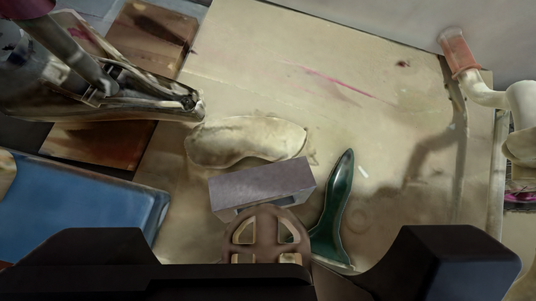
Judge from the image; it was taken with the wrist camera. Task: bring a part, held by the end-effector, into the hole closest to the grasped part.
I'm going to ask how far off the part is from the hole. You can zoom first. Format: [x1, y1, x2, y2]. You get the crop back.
[130, 81, 350, 301]
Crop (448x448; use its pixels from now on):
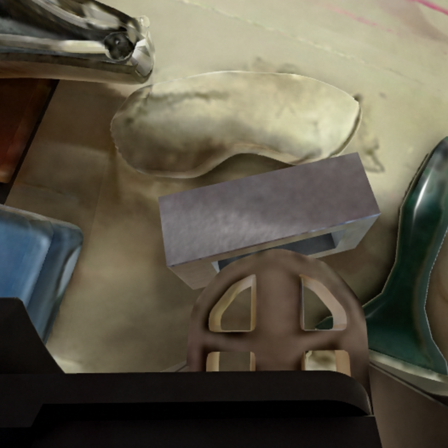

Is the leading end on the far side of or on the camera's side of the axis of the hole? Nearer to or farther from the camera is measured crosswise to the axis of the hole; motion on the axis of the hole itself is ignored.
Camera's side

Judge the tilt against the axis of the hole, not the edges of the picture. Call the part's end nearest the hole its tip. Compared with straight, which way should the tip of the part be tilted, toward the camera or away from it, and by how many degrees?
Away from the camera, 3°

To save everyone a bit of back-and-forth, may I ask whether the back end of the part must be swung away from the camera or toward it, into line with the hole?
Toward

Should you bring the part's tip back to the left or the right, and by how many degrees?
The left, 14°

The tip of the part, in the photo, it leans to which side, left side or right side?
right

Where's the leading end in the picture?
(276,256)

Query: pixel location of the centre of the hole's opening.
(279,254)

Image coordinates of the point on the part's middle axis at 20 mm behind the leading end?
(277,311)

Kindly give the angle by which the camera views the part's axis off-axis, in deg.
81°

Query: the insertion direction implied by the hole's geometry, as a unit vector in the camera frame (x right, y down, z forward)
[-0.25, -0.86, 0.45]

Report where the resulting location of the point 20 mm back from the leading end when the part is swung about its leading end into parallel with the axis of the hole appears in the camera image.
(290,309)

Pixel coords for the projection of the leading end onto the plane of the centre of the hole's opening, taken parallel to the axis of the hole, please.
(272,237)

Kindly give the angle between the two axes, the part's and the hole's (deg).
14°
